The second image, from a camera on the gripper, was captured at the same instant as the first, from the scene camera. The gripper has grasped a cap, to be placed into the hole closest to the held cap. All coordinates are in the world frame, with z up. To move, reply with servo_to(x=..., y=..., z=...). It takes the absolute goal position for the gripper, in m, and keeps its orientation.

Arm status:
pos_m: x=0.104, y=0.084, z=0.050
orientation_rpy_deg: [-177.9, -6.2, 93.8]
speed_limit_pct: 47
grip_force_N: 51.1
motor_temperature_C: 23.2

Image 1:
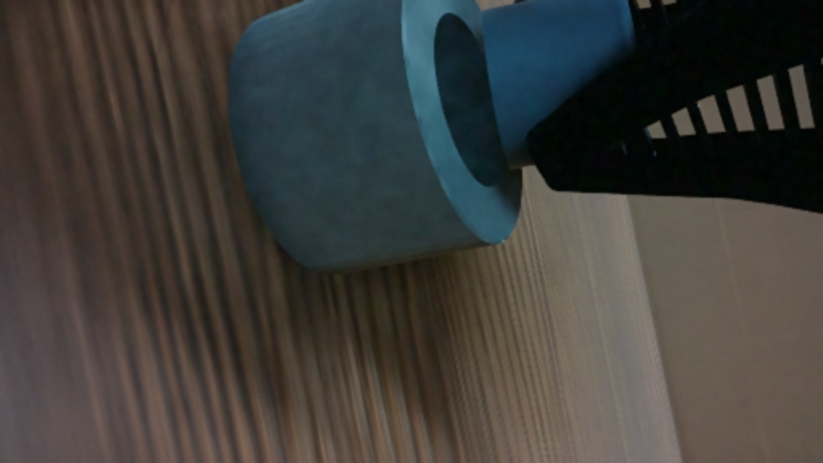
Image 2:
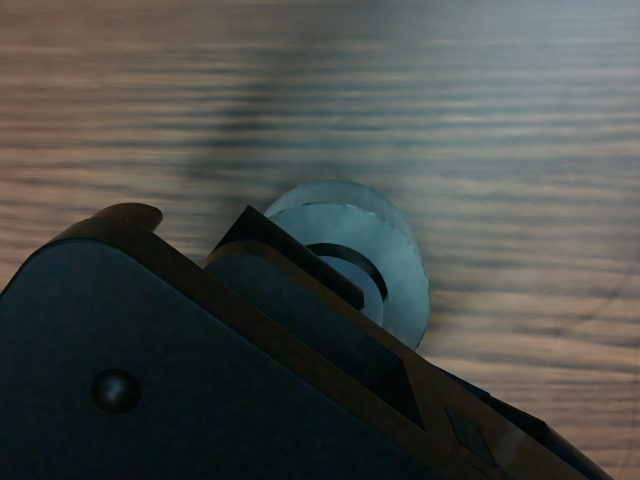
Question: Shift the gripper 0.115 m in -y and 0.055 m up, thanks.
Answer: servo_to(x=0.104, y=-0.031, z=0.105)
